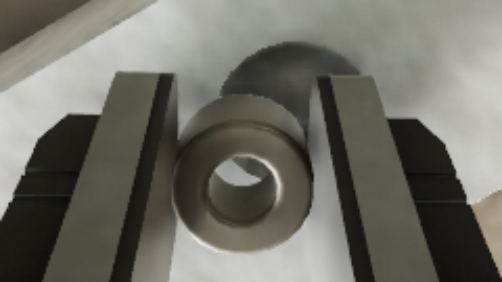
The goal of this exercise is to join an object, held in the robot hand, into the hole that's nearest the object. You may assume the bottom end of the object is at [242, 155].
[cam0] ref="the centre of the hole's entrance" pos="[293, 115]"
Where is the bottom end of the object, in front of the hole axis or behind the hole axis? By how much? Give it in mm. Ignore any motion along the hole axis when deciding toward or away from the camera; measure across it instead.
Behind, 3.8 mm

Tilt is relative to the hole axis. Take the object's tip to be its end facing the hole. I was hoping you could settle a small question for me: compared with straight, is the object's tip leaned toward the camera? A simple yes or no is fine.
No

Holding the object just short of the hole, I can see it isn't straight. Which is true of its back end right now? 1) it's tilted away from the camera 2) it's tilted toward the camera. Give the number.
2
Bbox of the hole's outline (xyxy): [215, 42, 371, 185]
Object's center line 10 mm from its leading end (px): [242, 188]
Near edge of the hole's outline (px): [287, 42]
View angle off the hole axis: 26 deg
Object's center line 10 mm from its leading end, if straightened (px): [244, 196]
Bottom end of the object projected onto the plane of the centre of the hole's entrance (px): [242, 147]
